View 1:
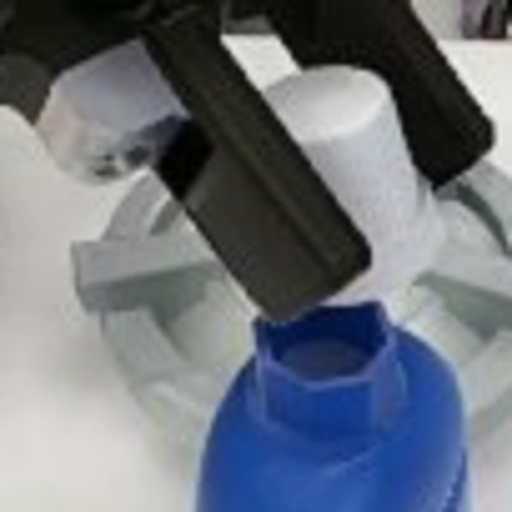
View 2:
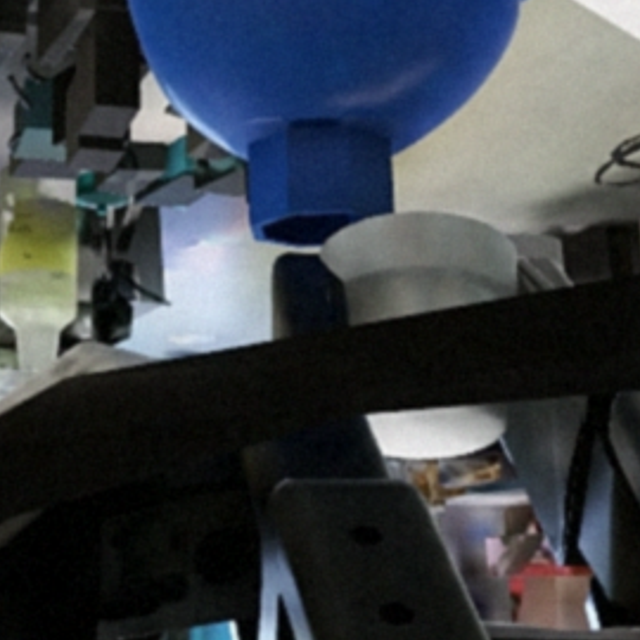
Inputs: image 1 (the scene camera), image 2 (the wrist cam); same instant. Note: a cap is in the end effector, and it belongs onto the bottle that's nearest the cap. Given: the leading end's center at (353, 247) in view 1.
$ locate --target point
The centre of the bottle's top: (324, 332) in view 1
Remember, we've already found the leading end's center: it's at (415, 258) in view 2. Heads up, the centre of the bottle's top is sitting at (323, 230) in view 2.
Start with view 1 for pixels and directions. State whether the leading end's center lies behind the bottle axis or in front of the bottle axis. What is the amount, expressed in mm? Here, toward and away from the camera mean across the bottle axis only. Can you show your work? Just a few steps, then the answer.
View 1: leading end at (353, 247), bottle at (324, 332)
View 2: leading end at (415, 258), bottle at (323, 230)
Let g be the gap along the axis, d the offset away from view 1's camera, and s the offset to the right in view 1
s ≈ 4.0 mm
In view 1 it looks 11.6 mm out along the axis: 0.66 g + 0.75 d - 0.02 s = 11.6
In view 2 it looks 4.1 mm out along the axis: 0.97 g - 0.14 d + 0.21 s = 4.1
Solving: g = 5.0 mm, d = 11.2 mm
Answer: behind, 11.2 mm

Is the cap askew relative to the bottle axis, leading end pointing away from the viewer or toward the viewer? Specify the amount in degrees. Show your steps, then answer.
If it were straight, the cap would be seen about 46° from end-on
It's seen about 54° from end-on
Its tail end leans 54 - 46 = 8° away from the viewer, so its leading end points toward the viewer
Answer: toward, 8°
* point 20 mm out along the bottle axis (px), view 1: (322, 222)
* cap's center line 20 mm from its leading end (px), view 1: (323, 123)
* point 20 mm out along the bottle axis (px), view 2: (329, 381)
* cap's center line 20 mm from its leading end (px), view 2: (425, 405)
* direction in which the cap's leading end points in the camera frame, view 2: [0.05, -0.86, 0.50]
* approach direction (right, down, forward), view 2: [0.00, -0.97, 0.26]
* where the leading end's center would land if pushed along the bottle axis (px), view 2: (413, 221)
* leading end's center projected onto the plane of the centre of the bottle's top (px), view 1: (352, 273)
